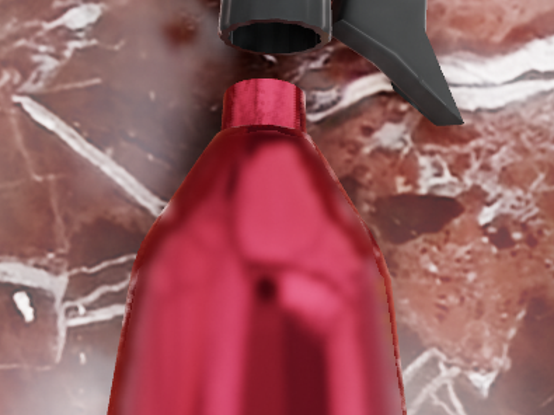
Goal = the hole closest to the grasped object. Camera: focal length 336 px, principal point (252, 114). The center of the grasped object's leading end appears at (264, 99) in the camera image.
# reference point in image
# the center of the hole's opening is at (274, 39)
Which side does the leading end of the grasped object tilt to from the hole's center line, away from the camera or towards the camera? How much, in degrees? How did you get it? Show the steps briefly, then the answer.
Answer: If it were straight, the grasped object would be seen about 81° from end-on
It's seen about 63° from end-on
Its rear end leans 81 - 63 = 18° towards the camera, so its leading end points away from the camera
Final answer: Away, 18°

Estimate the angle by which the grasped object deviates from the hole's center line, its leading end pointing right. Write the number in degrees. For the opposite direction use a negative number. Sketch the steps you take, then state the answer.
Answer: Leading end at (264, 99)
50 mm back along its center line: (258, 324)
If it were straight, that would be at (256, 302)
The difference has a component of 3.8 px right
At about 4.55 px/mm, that's 3.8 / 4.55 = 0.8 mm
Its rear end leans asin(0.8 / 50) = 1° that way, so its leading end points left
Final answer: -1

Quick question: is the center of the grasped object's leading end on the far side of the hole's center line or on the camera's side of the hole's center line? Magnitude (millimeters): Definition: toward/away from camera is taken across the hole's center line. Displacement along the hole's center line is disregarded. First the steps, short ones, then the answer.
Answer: Leading end at (264, 99), hole at (274, 39)
Gap along the axis ≈ 14.0 mm
Pushed straight in, it lands at (266, 46)
Its miss has a component of 7.0 px away from the camera
Scale that way ≈ 1.26 px/mm
Offset = 7.0 / 1.26 = 5.6 mm
Final answer: Far side, 5.6 mm
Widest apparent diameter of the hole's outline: 93 px
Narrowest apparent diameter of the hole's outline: 31 px
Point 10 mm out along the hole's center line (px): (272, 79)
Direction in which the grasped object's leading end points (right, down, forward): [0.04, -0.91, 0.41]
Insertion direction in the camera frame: [0.04, -0.99, 0.11]
